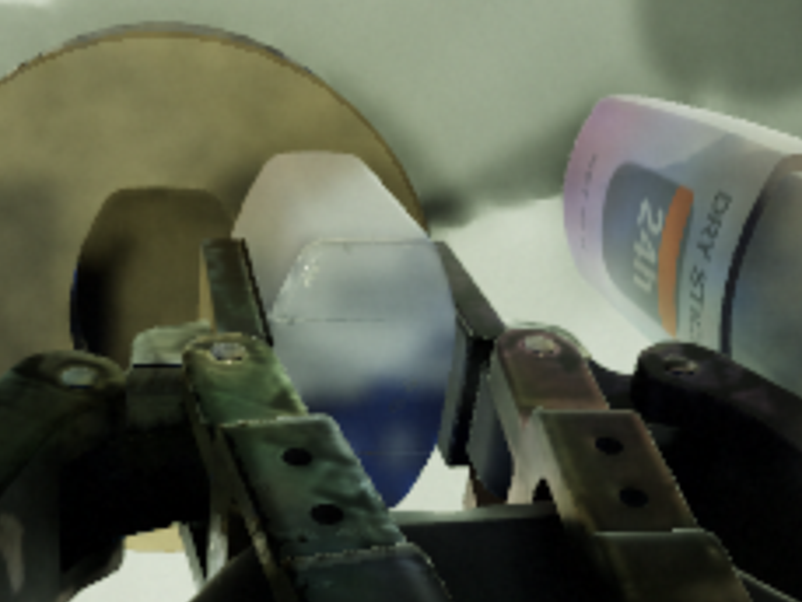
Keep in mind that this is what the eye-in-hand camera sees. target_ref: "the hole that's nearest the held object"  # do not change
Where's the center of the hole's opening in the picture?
(159,316)
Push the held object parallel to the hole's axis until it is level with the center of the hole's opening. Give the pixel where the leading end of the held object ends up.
(303,265)
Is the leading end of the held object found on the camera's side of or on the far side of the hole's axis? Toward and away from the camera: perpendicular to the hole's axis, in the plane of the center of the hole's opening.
Camera's side
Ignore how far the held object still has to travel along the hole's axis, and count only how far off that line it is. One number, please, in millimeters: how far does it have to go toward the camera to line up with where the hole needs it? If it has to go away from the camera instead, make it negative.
-4.9 mm
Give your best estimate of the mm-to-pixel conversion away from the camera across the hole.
5.1
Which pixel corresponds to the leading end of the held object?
(306,273)
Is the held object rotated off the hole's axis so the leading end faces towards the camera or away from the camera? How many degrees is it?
7 degrees towards
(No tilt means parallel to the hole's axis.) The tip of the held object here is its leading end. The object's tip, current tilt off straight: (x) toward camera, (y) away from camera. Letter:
x
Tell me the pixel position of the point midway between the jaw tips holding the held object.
(320,294)
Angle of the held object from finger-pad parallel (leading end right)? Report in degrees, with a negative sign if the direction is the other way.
-1
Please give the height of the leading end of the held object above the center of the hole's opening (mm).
5.0
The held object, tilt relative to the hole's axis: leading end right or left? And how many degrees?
2 degrees left
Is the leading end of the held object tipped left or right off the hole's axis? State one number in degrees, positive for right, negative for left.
-2
